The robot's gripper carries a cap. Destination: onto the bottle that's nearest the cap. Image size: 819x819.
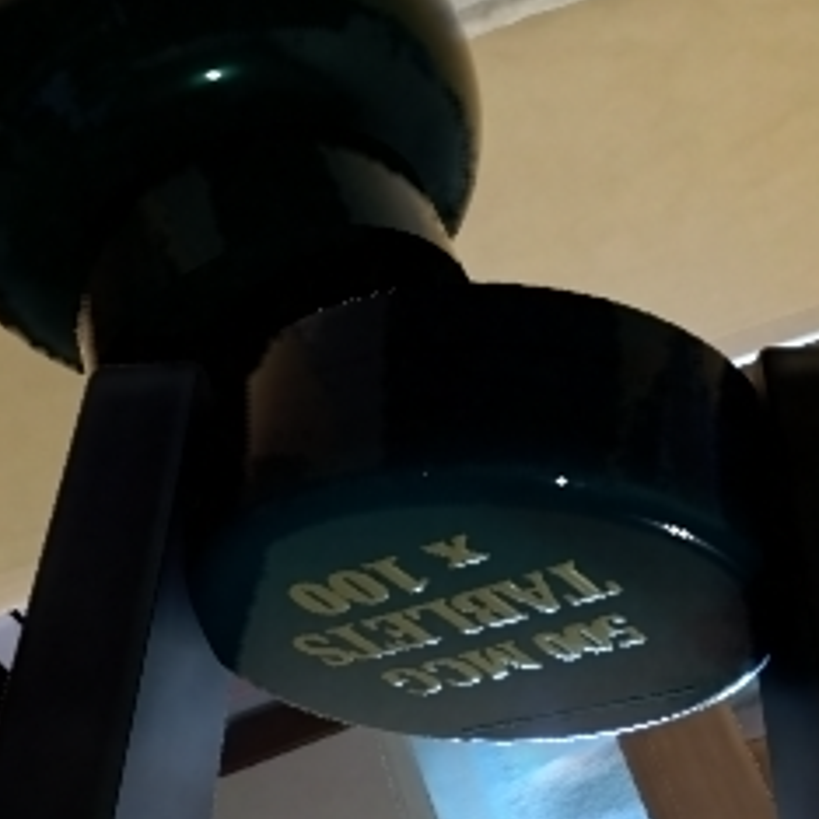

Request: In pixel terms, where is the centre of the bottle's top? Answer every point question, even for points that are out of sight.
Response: (294, 363)
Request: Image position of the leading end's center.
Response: (491, 448)
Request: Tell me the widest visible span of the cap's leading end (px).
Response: 556 px
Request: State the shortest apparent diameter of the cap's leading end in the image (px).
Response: 298 px
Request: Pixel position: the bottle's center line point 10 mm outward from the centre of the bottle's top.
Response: (331, 468)
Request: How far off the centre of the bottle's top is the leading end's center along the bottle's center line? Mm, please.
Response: 14 mm
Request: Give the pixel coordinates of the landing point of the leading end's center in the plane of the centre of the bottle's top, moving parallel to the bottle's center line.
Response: (426, 304)
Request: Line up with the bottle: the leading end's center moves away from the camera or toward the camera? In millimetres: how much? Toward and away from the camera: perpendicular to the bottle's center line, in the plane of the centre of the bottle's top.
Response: away, 1 mm
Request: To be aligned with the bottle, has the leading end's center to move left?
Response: yes
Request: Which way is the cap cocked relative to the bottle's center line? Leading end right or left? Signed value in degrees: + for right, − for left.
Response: 23
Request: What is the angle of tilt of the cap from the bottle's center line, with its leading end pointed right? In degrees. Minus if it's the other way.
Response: 23
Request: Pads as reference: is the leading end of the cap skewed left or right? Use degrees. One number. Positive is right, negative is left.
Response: 2
